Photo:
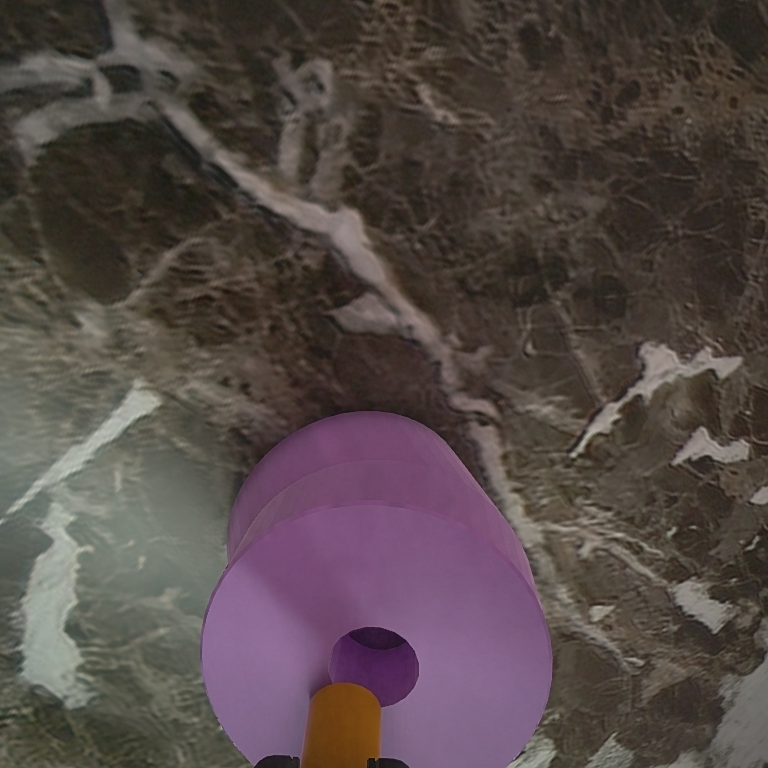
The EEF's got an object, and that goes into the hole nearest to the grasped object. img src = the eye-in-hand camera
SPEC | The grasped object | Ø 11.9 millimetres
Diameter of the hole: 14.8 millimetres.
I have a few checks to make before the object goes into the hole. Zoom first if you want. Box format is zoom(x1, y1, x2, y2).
zoom(250, 488, 530, 768)
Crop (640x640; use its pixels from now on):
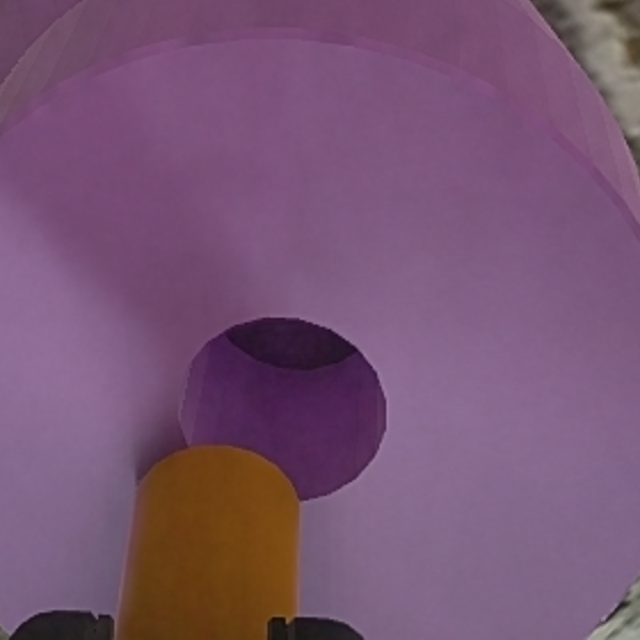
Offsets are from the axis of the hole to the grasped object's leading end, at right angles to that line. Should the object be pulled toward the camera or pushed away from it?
pulled
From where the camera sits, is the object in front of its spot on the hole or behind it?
behind
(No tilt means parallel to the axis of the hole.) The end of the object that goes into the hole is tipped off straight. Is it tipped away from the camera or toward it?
toward
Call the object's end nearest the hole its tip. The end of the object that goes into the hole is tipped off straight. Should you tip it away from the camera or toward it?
away
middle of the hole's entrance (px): (282, 411)
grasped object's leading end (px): (217, 500)
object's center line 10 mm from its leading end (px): (208, 613)
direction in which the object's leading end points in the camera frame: [0.01, -0.32, 0.95]
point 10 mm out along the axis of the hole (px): (270, 504)
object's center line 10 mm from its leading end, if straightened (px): (200, 600)
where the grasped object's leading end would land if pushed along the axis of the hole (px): (218, 494)
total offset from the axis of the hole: 0.84 cm
